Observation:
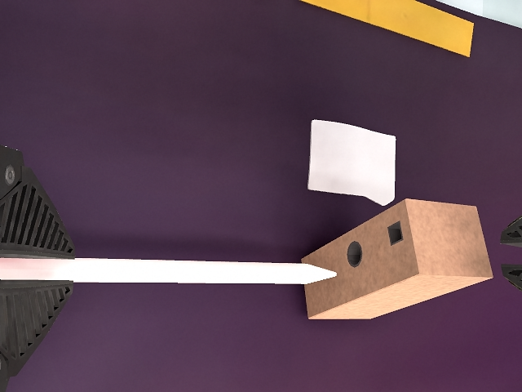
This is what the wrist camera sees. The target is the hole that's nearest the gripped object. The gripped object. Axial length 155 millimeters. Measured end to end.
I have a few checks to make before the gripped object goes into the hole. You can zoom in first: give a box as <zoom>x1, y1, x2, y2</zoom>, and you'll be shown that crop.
<zoom>270, 230, 390, 350</zoom>
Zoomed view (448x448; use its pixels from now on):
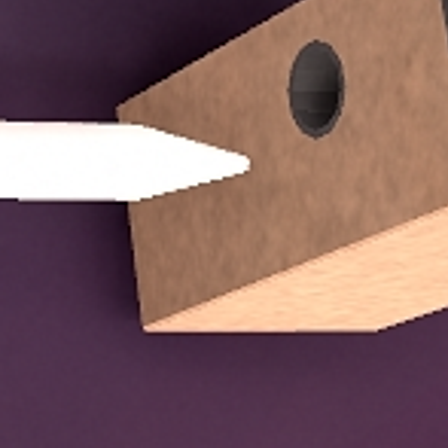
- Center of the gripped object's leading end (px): [247, 163]
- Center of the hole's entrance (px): [316, 89]
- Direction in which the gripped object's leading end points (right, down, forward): [0.90, 0.07, 0.42]
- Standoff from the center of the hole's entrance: 10 mm
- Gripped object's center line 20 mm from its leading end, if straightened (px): [101, 158]
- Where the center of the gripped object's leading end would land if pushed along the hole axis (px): [316, 166]
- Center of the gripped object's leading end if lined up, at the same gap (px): [247, 85]

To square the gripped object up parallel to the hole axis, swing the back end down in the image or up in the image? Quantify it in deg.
Up, 1.0°

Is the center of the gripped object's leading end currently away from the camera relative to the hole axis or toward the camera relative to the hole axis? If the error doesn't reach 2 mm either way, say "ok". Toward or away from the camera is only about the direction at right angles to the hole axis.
ok

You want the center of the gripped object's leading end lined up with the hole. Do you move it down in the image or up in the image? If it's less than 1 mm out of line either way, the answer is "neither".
Up

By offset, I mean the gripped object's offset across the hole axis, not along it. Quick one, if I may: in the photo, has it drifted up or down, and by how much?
Down, 9 mm

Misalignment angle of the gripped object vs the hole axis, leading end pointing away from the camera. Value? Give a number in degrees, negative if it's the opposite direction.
-0.6
